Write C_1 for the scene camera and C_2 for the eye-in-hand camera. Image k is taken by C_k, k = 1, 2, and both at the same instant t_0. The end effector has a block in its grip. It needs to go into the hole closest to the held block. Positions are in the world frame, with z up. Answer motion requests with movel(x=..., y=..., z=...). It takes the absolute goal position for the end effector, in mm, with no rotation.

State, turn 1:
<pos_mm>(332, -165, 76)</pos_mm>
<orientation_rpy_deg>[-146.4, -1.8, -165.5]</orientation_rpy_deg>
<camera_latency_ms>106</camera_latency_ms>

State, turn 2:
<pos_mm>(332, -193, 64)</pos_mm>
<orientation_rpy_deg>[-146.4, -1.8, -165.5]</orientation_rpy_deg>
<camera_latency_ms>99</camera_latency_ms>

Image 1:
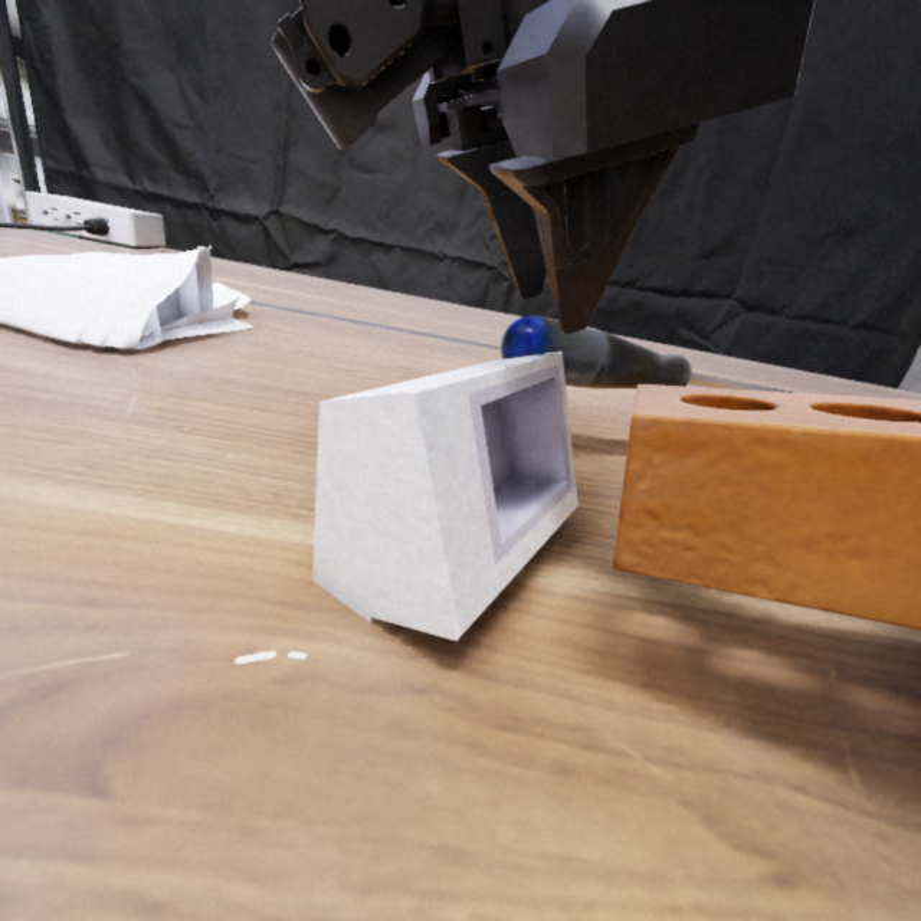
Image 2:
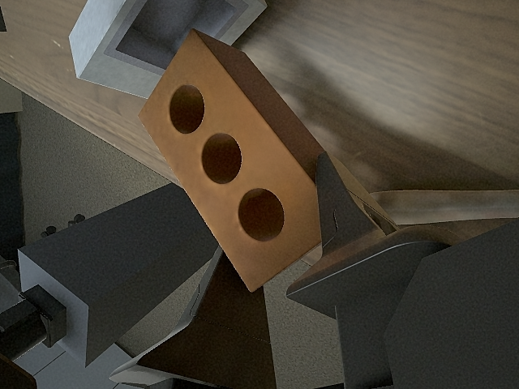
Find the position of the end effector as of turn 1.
(332, -165, 76)
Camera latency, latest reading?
99 ms
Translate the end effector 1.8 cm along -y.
movel(x=332, y=-211, z=64)
